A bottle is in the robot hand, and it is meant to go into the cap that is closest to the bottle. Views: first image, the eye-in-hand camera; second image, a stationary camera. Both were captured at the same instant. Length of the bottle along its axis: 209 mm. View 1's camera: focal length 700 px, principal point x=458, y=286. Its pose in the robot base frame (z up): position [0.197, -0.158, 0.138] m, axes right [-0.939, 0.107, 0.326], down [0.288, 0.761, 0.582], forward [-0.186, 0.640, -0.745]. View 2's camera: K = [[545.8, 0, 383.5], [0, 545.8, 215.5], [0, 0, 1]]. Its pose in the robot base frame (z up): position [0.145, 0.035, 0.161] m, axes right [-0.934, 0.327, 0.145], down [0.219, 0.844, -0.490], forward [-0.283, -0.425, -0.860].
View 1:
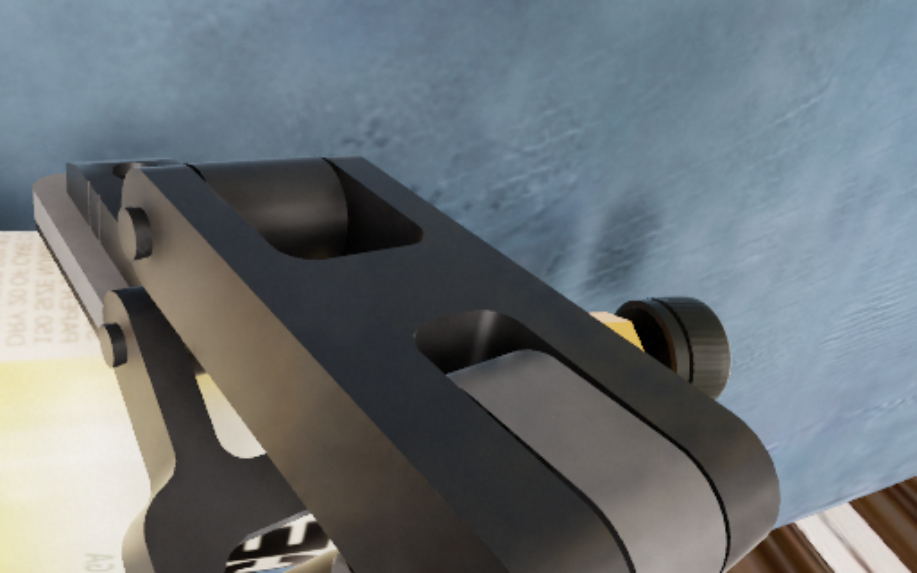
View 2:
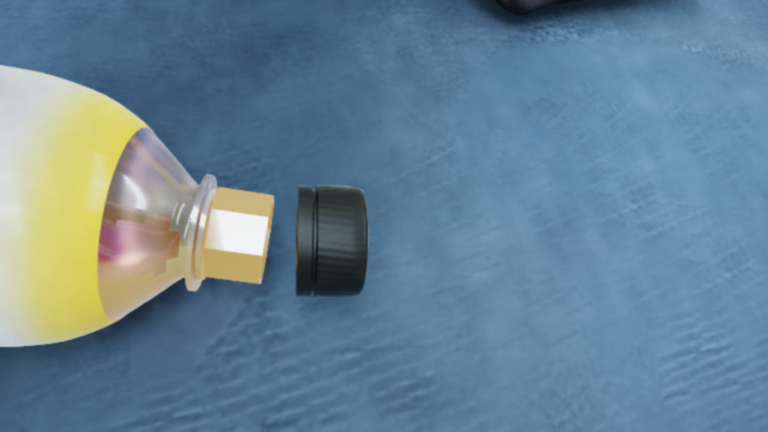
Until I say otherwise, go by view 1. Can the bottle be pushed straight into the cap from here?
Not yet. Tilt the bottle's rear end 2 degrees toward the bottom of the picture and 7 degrees away from the viewer, pivoting on its leading end. Then push it straight in.
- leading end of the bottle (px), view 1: x=612, y=360
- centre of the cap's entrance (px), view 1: x=638, y=358
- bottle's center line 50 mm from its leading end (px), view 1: x=428, y=376
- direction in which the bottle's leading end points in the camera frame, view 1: [0.89, -0.02, 0.46]
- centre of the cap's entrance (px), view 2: x=296, y=240
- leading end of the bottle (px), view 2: x=267, y=240
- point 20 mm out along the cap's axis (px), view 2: x=216, y=240
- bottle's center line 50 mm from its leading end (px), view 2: x=60, y=212
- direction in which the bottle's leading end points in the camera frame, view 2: [0.98, 0.14, 0.16]
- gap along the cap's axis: 7 mm
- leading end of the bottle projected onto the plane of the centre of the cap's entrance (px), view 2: x=296, y=240
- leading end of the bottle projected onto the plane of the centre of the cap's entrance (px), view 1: x=638, y=357
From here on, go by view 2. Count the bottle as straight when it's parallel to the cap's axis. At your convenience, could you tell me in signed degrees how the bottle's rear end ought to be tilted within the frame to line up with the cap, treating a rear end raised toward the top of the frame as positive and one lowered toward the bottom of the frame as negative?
-7°
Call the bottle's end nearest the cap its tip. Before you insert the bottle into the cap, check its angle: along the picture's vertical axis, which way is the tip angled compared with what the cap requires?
Down
